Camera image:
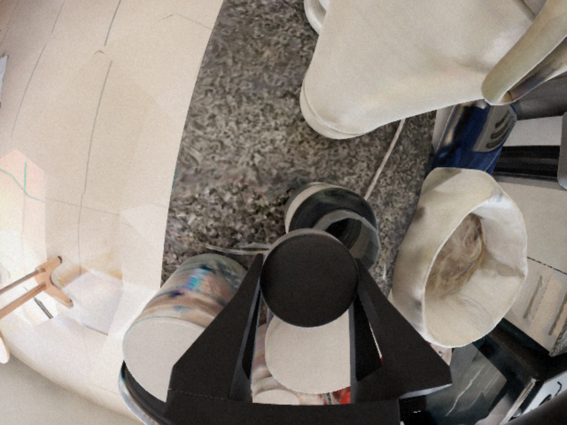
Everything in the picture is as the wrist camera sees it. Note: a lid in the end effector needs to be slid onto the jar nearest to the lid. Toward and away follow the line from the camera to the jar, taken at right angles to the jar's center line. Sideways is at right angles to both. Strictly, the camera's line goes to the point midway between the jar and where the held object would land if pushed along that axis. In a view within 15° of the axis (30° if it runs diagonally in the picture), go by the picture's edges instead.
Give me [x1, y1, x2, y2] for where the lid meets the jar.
[170, 130, 400, 360]
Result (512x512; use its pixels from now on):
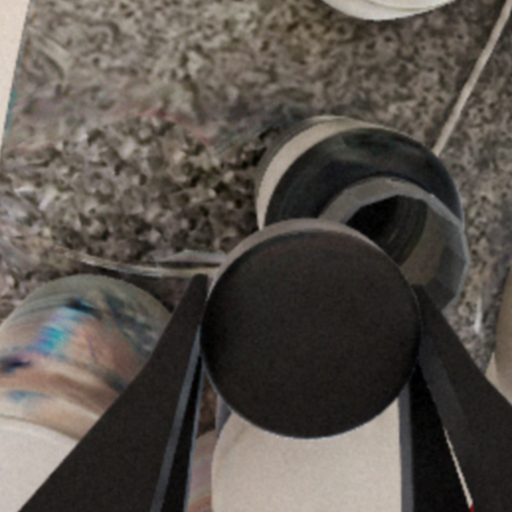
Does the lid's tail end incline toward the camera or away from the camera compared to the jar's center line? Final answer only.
toward
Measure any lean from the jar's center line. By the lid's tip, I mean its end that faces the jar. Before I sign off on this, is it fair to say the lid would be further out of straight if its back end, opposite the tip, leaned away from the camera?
No
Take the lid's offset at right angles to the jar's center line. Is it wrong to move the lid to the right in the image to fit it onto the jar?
No
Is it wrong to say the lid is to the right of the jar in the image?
Yes
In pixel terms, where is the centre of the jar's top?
(397, 267)
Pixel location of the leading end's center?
(305, 315)
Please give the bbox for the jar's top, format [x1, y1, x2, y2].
[318, 190, 469, 339]
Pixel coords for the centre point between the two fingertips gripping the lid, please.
(307, 294)
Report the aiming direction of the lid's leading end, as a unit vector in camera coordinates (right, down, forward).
[0.00, -0.07, 1.00]
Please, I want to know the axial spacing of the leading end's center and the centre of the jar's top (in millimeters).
12
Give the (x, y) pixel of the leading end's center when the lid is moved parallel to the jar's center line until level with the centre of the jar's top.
(299, 297)
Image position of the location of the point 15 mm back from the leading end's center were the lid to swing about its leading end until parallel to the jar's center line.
(314, 341)
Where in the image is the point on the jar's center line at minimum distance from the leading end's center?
(410, 282)
